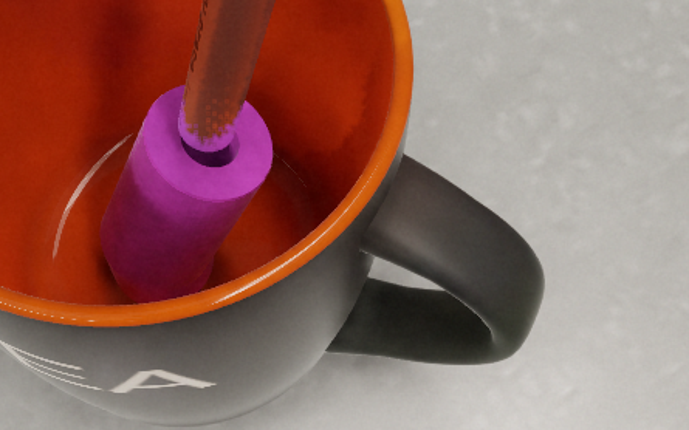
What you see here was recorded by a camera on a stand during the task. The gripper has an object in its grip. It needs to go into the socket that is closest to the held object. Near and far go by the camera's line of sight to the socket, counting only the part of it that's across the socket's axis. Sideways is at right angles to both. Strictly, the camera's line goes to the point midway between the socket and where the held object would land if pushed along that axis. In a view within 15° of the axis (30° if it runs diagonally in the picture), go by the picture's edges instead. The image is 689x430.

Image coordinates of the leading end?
[206, 128]

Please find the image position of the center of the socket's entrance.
[210, 140]

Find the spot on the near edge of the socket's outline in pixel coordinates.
[198, 163]

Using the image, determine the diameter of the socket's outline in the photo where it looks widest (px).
62 px

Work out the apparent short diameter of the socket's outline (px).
50 px

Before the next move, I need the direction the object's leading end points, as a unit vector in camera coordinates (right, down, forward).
[-0.25, 0.33, 0.91]

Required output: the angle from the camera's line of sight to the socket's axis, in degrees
34°

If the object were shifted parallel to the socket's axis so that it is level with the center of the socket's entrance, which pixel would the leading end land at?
[197, 144]

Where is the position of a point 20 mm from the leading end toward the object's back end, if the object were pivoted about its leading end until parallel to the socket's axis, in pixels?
[239, 64]

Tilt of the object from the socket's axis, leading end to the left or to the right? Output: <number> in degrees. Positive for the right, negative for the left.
6

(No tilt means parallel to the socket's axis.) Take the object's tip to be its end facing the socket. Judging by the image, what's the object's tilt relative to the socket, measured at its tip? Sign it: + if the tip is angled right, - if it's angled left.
6°

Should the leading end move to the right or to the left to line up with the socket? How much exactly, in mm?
Right, 1.6 mm

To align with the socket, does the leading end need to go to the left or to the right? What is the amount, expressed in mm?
Right, 1.6 mm

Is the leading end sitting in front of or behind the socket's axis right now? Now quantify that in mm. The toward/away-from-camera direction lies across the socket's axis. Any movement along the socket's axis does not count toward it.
In front, 1.9 mm

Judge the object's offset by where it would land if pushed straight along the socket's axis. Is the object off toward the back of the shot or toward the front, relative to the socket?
Toward the front

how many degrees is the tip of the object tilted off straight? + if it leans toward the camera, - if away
-5°

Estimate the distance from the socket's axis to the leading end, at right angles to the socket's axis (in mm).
2.5 mm
